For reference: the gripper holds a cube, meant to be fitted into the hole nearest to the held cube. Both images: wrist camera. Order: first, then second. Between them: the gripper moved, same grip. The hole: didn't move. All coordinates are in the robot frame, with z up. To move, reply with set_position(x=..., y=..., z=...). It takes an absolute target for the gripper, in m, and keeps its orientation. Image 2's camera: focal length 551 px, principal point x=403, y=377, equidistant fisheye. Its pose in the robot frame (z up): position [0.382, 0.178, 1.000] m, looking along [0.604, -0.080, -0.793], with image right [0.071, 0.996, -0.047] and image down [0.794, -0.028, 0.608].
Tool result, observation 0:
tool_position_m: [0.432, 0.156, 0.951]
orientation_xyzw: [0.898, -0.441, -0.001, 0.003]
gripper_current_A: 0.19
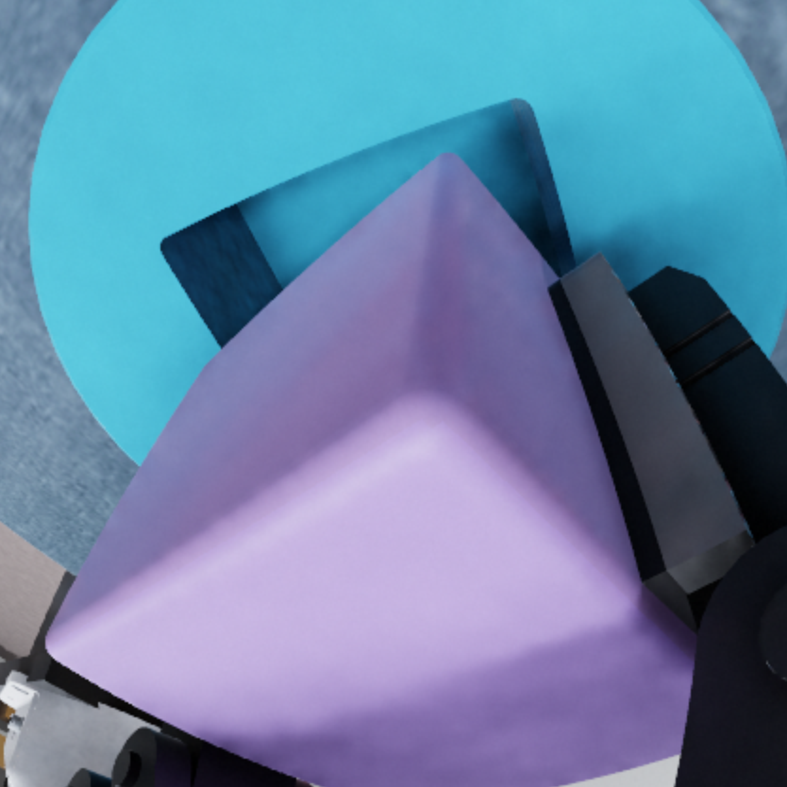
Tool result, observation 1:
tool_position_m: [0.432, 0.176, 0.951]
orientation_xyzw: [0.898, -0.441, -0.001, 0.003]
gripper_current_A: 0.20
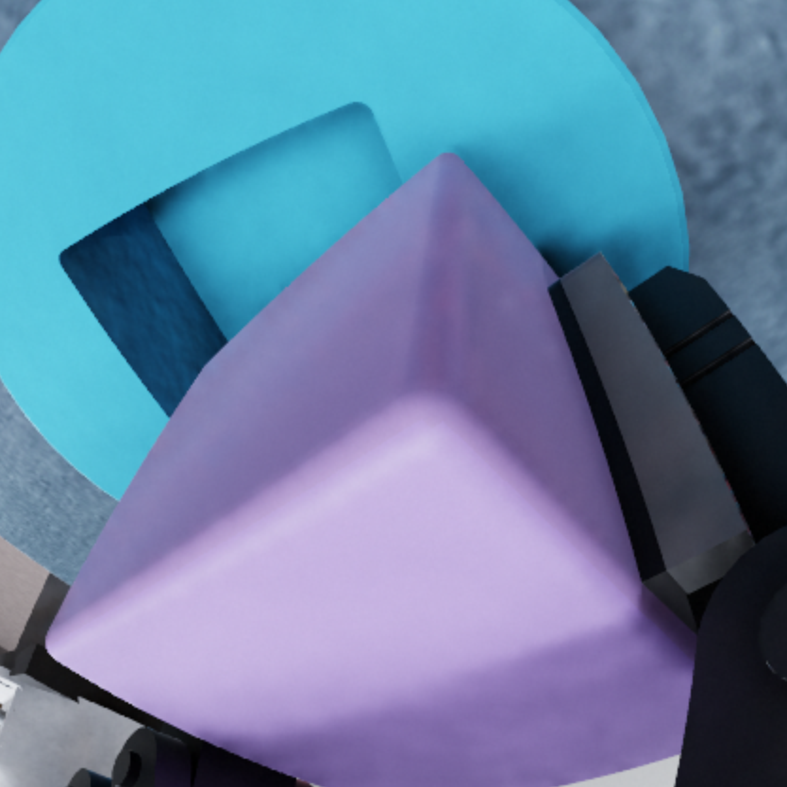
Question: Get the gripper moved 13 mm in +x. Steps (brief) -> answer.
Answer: Now at [0.432, 0.176, 0.951]
Move by [0.013, 0.000, 0.000]
x: 0.432 + 0.013 = 0.445
y: 0.176 + 0.000 = 0.176
z: 0.951 + 0.000 = 0.951
So: set_position(x=0.445, y=0.176, z=0.951)
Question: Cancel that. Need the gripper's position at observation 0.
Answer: [0.432, 0.156, 0.951]
